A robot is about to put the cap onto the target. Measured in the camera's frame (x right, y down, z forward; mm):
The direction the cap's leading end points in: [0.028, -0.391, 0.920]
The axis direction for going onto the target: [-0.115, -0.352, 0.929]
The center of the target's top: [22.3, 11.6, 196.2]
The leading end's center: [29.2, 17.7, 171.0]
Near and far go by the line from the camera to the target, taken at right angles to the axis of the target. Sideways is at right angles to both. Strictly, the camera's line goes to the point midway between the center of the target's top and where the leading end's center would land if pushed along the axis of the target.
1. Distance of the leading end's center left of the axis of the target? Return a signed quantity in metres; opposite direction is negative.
-0.0050
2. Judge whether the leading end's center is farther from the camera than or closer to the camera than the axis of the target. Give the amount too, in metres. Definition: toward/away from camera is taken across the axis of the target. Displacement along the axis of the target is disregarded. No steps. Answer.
Closer, 0.0009 m
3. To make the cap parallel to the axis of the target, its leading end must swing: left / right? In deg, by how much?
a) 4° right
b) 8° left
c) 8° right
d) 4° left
b
